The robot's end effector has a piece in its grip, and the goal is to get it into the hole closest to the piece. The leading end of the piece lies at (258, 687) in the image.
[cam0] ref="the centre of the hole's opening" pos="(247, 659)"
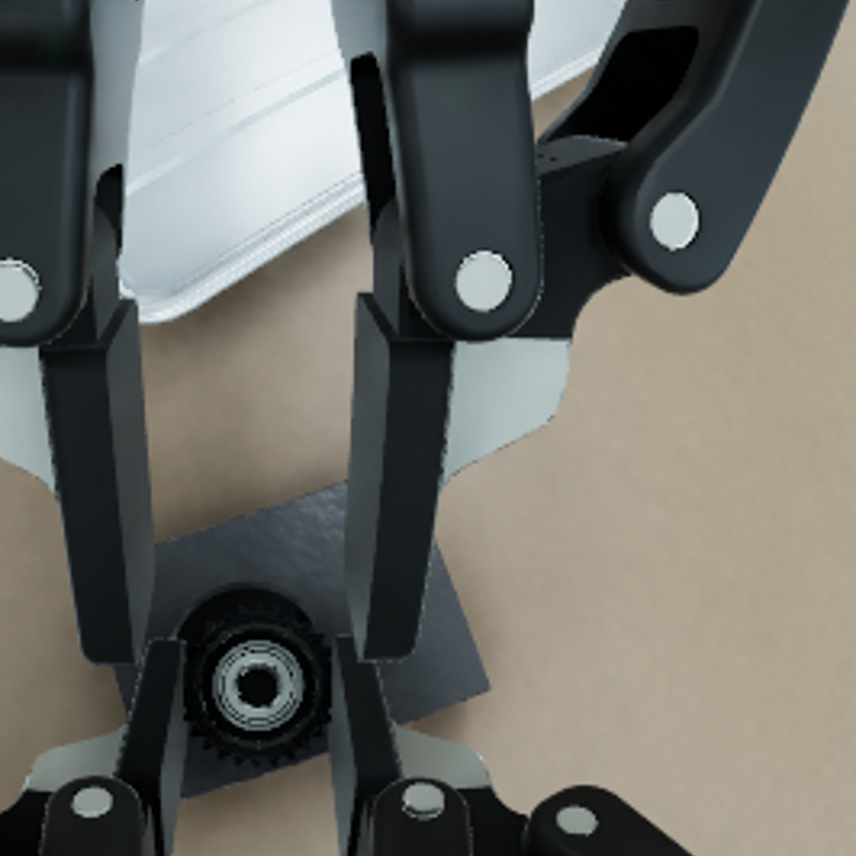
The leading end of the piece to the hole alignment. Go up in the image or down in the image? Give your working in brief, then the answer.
Bottom at (258, 687), hole at (247, 659)
Gap along the axis ≈ 0.9 mm
Pushed straight in, it lands at (257, 687)
Its miss has a component of 28.3 px down in the image
Scale that way ≈ 5.3 px/mm
Offset = 28.3 / 5.3 = 5.3 mm
Answer: Up
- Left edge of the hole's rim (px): (167, 661)
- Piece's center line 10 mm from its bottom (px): (258, 685)
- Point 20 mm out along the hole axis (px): (248, 651)
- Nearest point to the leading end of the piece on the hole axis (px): (247, 659)
